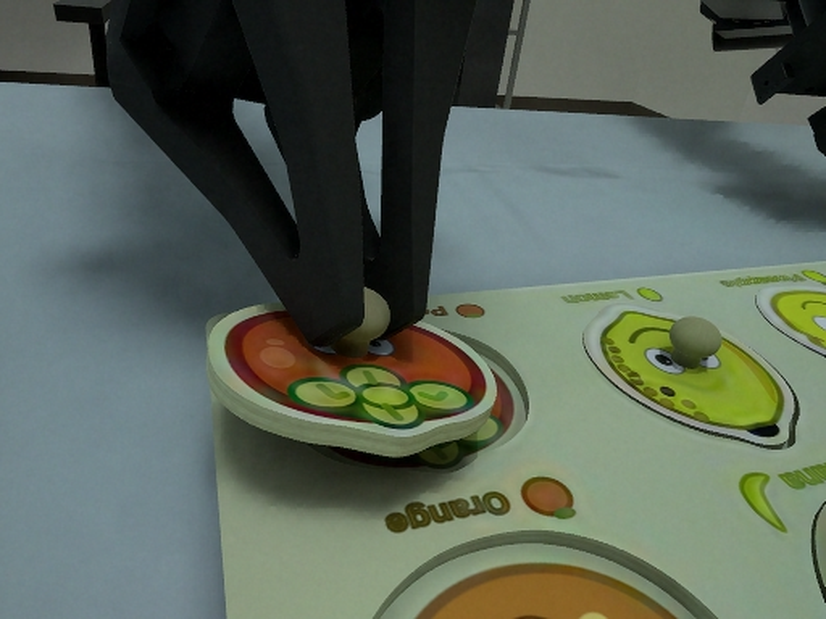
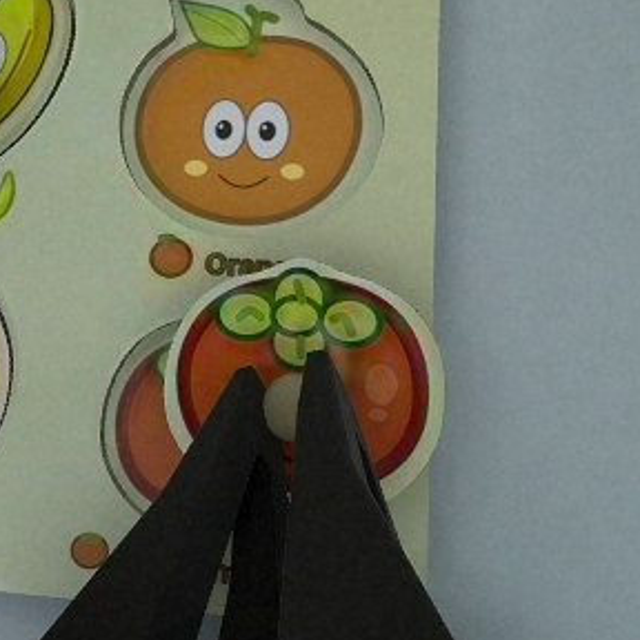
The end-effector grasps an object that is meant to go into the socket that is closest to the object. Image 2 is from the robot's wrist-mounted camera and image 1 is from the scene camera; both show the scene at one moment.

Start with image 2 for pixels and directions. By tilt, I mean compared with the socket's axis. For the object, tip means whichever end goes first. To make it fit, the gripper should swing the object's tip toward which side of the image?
Left
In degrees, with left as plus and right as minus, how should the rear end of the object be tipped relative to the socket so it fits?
-11°
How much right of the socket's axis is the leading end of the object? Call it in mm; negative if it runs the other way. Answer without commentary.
15.4
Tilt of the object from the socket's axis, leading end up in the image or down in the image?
up
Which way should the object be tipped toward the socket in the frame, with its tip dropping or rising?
dropping
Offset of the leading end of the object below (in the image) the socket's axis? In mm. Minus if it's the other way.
-8.8
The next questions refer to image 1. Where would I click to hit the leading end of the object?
(357, 373)
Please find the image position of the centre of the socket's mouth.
(407, 386)
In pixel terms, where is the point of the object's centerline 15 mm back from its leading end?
(374, 300)
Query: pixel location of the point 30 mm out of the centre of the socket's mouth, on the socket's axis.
(423, 267)
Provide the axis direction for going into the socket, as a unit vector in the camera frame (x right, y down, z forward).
[-0.11, 0.84, 0.53]
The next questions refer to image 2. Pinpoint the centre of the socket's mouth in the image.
(229, 426)
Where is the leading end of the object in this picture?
(300, 384)
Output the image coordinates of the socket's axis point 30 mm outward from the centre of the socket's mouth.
(208, 438)
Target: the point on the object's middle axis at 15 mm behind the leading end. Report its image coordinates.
(281, 394)
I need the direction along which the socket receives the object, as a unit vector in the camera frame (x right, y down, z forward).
[0.10, 0.19, 0.98]
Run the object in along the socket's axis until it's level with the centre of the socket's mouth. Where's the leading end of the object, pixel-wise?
(302, 383)
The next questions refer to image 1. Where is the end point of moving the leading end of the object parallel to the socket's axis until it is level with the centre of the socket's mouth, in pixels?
(353, 427)
